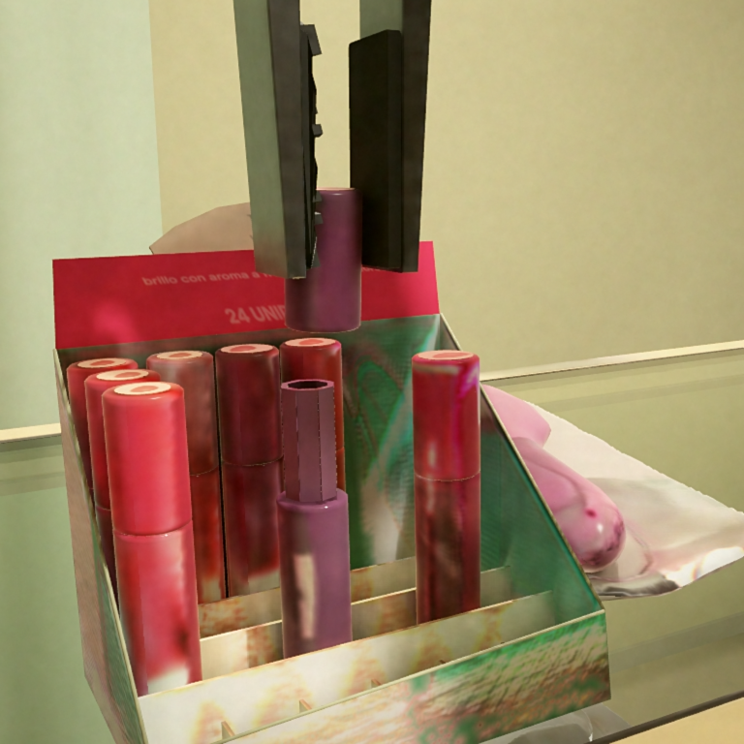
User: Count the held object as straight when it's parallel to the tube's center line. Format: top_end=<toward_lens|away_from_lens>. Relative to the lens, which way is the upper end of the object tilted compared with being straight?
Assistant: top_end=toward_lens
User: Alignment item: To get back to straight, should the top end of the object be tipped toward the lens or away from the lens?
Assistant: The top end should be tipped 4° away from the lens.
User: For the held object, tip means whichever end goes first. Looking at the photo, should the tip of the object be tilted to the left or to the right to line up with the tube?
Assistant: To the right.
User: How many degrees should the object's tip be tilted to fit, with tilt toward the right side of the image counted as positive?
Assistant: 2°
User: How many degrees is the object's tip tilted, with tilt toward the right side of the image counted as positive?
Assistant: -2°
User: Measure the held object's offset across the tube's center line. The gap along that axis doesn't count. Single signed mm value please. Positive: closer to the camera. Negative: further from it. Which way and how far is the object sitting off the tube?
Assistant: 4.7
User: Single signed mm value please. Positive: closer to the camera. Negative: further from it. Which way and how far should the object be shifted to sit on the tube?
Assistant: -4.7
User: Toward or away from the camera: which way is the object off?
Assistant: Toward the camera
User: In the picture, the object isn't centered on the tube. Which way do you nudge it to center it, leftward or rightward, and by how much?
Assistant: Leftward, 3.9 mm
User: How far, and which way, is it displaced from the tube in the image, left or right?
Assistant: 3.9 mm right
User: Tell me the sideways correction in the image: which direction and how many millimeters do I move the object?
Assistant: Left, 3.9 mm
